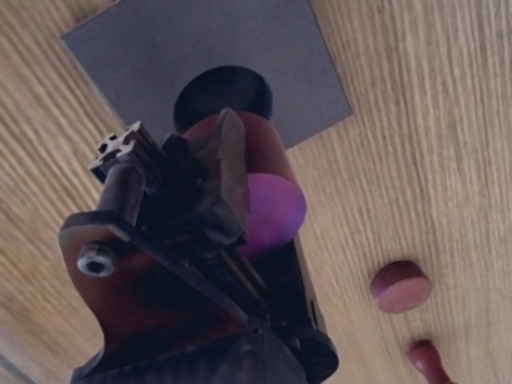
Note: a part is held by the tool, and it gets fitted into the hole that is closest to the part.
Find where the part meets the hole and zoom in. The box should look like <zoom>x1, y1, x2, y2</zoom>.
<zoom>90, 10, 330, 250</zoom>
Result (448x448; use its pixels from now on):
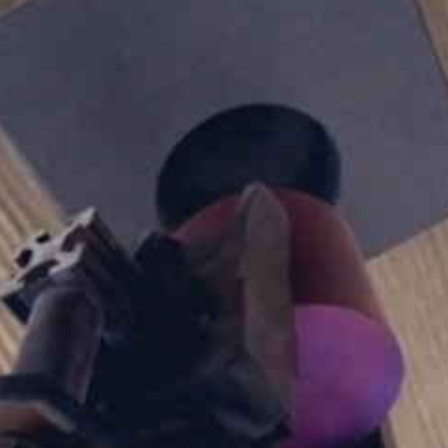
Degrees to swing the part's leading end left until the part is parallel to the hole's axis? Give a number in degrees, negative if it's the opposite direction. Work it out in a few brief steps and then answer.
Leading end at [254, 270]
10 mm back along its center line: [260, 297]
If it were straight, that would be at [259, 293]
The difference has a component of 0.1 px right
At about 5.21 px/mm, that's 0.1 / 5.21 = 0.0 mm
Its rear end leans asin(0.0 / 10) = 0° that way
Answer: 0
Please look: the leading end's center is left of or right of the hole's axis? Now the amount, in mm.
left, 3.6 mm
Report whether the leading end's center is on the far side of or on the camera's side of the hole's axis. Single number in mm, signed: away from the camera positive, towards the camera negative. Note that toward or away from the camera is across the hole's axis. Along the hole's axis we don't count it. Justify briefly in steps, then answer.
Leading end at [254, 270], hole at [250, 191]
Gap along the axis ≈ 35.4 mm
Pushed straight in, it lands at [239, 208]
Its miss has a component of 13.9 px away from the camera
Scale that way ≈ 3.96 px/mm
Offset = 13.9 / 3.96 = 3.5 mm
Answer: 3.5
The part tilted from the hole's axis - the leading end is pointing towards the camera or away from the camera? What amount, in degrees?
towards, 6 degrees
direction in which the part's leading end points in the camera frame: [-0.18, -0.58, 0.79]
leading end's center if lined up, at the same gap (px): [267, 251]
